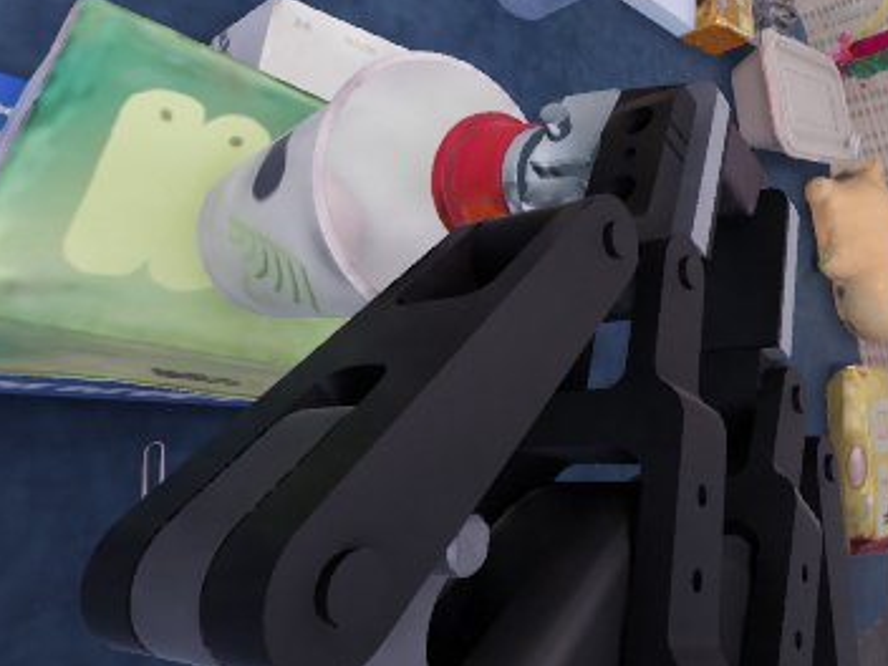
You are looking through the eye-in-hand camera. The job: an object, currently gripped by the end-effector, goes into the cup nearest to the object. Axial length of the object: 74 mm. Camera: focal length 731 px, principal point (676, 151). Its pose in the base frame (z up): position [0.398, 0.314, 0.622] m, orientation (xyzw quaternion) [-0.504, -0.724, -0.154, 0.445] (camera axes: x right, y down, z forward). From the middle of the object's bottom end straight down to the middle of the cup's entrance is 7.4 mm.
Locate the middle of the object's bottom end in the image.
(485, 182)

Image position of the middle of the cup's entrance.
(450, 186)

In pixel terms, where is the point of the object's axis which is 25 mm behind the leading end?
(555, 178)

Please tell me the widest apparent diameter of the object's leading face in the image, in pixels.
139

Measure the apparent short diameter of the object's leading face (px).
108

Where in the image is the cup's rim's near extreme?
(332, 223)

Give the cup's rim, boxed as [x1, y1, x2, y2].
[324, 61, 545, 318]

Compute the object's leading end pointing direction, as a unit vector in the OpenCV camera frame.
[-0.83, 0.07, 0.56]

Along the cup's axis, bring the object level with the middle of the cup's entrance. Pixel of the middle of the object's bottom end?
(467, 188)

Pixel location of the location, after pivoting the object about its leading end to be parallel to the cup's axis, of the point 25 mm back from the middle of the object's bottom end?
(552, 162)

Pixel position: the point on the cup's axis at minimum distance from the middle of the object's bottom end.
(468, 180)

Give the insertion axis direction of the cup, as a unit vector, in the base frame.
[0.00, 0.00, -1.00]

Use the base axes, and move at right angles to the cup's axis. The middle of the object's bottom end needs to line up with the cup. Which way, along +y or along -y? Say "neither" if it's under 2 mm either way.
-y

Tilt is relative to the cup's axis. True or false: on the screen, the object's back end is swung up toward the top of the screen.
False

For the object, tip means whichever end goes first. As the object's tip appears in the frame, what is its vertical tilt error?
Tip tilted up

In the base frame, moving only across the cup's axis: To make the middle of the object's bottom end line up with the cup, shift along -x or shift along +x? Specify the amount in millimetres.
2 mm +x

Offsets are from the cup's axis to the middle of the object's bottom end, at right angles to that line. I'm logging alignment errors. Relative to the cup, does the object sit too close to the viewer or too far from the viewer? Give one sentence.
It sits too far from the viewer.

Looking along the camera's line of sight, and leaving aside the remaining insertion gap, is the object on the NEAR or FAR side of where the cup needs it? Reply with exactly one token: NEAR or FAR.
FAR

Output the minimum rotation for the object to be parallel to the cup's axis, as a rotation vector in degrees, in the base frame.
[5, -8, 0]

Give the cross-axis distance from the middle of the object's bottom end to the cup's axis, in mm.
5
